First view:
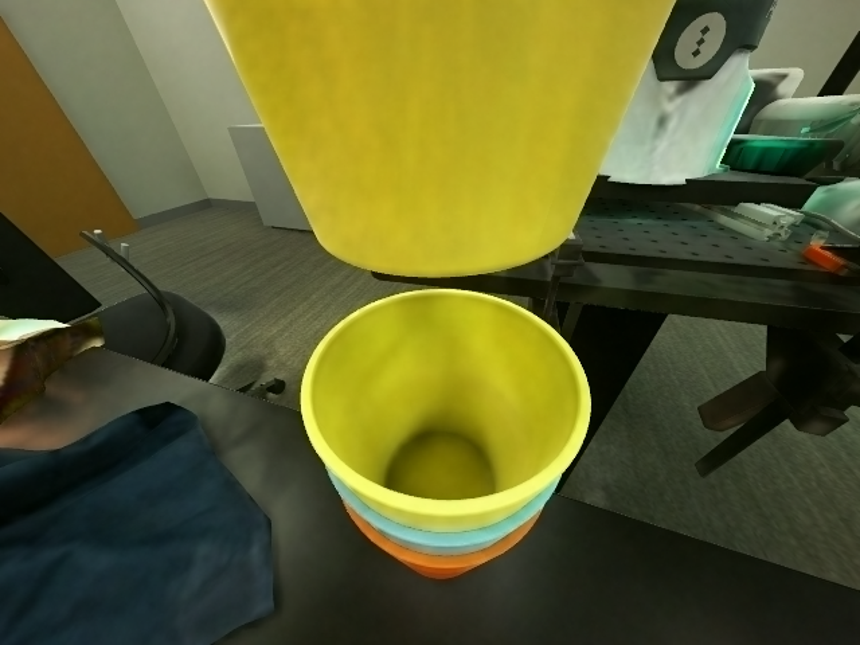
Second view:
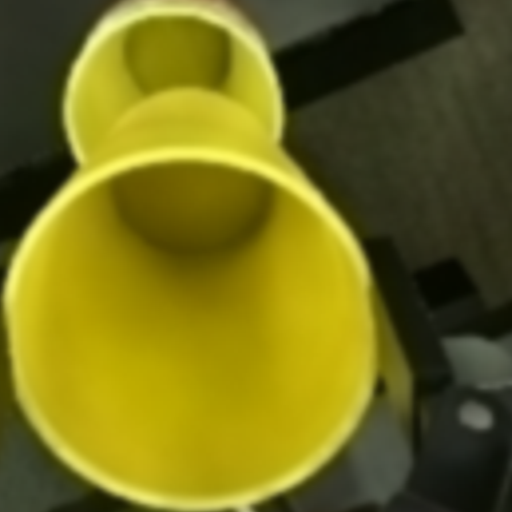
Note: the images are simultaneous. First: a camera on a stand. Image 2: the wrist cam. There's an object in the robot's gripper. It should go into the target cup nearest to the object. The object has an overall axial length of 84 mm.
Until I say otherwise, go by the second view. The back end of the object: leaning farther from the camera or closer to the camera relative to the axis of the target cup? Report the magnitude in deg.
Closer, 2°
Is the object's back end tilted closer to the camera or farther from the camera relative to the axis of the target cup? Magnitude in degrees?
Closer, 2°
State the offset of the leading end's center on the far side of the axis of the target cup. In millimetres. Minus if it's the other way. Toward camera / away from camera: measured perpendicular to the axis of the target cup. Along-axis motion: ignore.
5.5
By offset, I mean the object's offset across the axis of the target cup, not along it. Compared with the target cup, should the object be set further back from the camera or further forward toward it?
Further forward
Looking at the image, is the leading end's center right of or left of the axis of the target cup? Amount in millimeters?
Right, 6.3 mm
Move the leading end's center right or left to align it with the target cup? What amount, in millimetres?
Left, 6.3 mm
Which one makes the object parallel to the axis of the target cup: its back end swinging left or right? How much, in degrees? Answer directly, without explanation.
0°
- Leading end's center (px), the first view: (441, 220)
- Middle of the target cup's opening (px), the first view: (442, 358)
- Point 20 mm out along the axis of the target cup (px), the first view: (443, 301)
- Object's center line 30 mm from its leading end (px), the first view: (438, 38)
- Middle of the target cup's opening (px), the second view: (172, 114)
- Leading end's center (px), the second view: (189, 174)
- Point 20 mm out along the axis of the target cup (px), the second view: (171, 135)
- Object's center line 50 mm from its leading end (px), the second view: (189, 252)
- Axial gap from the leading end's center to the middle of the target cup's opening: 37.1 mm
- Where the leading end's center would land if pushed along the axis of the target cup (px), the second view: (189, 129)
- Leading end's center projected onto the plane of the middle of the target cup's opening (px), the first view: (440, 339)
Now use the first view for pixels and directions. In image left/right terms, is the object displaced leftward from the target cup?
Yes
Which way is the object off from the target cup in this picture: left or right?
left
